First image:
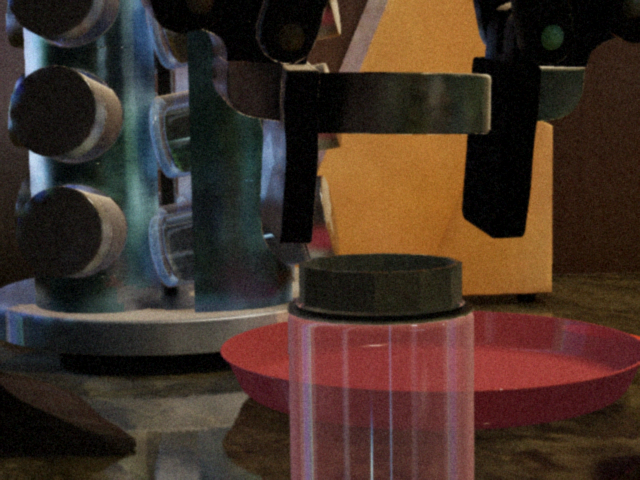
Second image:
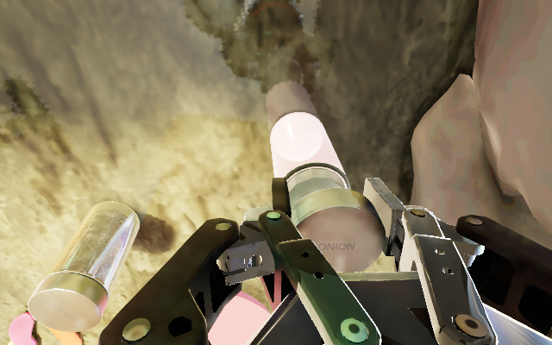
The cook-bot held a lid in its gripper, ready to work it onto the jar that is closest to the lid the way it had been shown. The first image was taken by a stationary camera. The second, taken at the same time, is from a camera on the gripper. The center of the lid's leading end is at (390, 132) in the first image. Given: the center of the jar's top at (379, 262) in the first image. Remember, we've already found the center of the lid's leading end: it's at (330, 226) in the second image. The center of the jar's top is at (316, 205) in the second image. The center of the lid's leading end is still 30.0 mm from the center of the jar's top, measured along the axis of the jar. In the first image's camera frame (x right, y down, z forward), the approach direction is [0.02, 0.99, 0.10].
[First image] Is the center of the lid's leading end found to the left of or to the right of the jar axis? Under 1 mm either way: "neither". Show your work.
Leading end at (390, 132), jar at (379, 262)
Gap along the axis ≈ 30.0 mm
Pushed straight on, it lands at (392, 267)
Its miss has a component of 12.5 px right
Scale that way ≈ 4.41 px/mm
Offset = 12.5 / 4.41 = 2.8 mm
=> Right
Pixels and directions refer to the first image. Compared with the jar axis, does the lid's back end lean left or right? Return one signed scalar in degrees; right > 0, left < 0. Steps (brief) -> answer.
Leading end at (390, 132)
10 mm back along its center line: (391, 86)
If it were straight, that would be at (390, 86)
The difference has a component of 1.0 px right
At about 4.56 px/mm, that's 1.0 / 4.56 = 0.2 mm
Its back end leans asin(0.2 / 10) = 1° that way, so its leading end points left
=> 1
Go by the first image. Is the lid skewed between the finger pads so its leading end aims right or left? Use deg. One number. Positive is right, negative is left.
0
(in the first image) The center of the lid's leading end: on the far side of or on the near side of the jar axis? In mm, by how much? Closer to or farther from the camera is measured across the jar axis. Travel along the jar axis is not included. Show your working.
The first image: leading end at (390, 132), jar at (379, 262)
The second image: leading end at (330, 226), jar at (316, 205)
Let g be the gap along the axis, d the offset away from the first image's camera, and s the offset to the right in the first image
s ≈ 2.8 mm
In the first image it looks 28.6 mm out along the axis: 0.99 g + 0.12 d = 28.6
In the second image it looks 3.4 mm across the axis (right is positive): -0.57 d - 0.82 s = 3.4
Solving: g = 30.1 mm, d = -10.0 mm
=> 10.0 mm to the near side
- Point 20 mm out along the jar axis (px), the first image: (378, 175)
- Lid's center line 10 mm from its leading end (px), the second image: (334, 241)
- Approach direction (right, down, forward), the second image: [-0.07, -0.52, 0.85]
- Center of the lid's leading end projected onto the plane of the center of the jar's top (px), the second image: (319, 190)
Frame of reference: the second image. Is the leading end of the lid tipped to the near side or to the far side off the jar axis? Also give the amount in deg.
1 degree to the far side
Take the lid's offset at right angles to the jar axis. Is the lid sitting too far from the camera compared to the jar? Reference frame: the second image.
No
